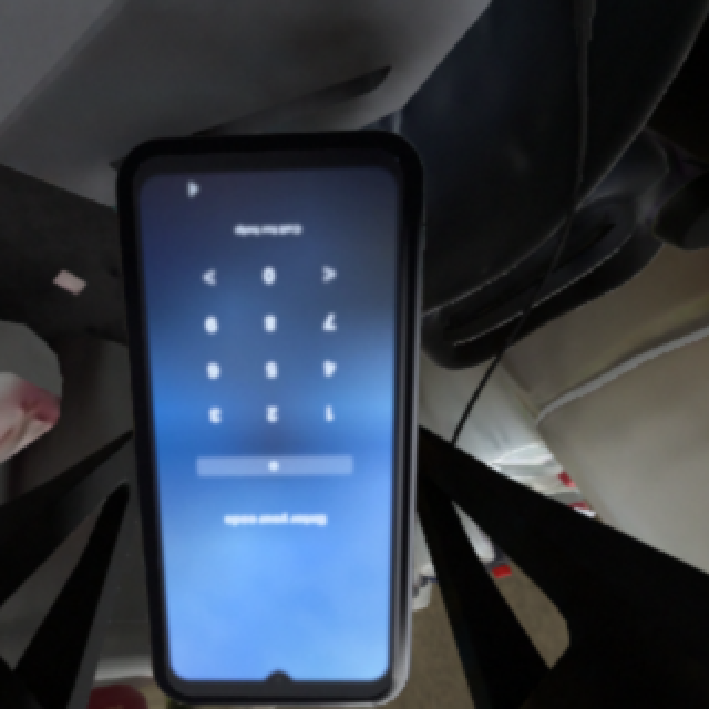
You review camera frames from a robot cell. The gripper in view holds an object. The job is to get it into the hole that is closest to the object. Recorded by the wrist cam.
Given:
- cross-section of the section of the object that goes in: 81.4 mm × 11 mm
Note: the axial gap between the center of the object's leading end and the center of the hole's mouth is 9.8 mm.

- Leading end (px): [267, 139]
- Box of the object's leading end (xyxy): [137, 125, 399, 151]
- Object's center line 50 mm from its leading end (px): [272, 326]
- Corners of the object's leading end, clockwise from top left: [137, 135], [399, 125], [387, 142], [150, 151]
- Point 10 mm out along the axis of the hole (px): [257, 159]
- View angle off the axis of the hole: 71°
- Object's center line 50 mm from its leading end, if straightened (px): [317, 317]
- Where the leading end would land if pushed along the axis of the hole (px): [256, 99]

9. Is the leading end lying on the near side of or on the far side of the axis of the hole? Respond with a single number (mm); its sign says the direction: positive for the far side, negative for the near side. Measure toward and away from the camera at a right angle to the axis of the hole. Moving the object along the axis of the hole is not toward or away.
-14.7

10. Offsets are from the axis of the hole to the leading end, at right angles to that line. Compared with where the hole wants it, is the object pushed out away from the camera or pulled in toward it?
Pulled in

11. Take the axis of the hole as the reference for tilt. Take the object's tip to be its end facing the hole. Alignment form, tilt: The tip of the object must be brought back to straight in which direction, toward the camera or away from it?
The tip must be brought back 7° toward the camera.

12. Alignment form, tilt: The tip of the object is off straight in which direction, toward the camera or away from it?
The tip is off straight by 7° away from the camera.

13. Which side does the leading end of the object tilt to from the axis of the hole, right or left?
Right
